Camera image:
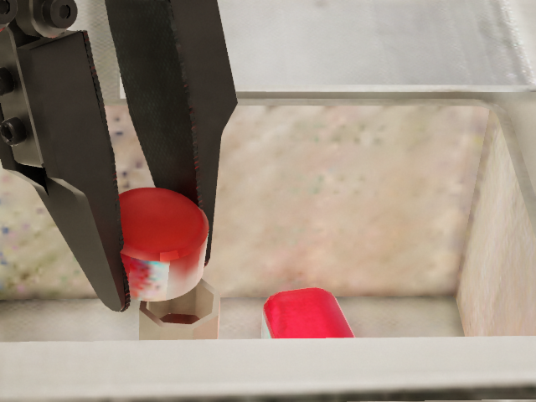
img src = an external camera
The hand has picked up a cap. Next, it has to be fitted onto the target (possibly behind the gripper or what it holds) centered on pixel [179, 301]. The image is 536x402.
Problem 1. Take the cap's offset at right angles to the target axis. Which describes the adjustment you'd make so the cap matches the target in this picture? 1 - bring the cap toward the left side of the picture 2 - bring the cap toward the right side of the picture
2
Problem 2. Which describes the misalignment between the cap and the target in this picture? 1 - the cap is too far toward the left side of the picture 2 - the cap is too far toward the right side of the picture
1
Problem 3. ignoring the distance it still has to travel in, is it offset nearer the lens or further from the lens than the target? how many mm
further from the lens, 1.6 mm
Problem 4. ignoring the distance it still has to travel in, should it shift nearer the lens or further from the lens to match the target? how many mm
nearer the lens, 1.6 mm
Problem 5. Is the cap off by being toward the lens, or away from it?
Away from the lens, 1.6 mm.
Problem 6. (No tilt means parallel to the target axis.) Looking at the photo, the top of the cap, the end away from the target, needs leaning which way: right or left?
left
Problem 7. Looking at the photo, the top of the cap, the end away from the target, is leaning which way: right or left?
right
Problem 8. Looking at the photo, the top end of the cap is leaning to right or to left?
right
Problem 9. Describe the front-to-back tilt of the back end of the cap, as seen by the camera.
Leaning toward the camera
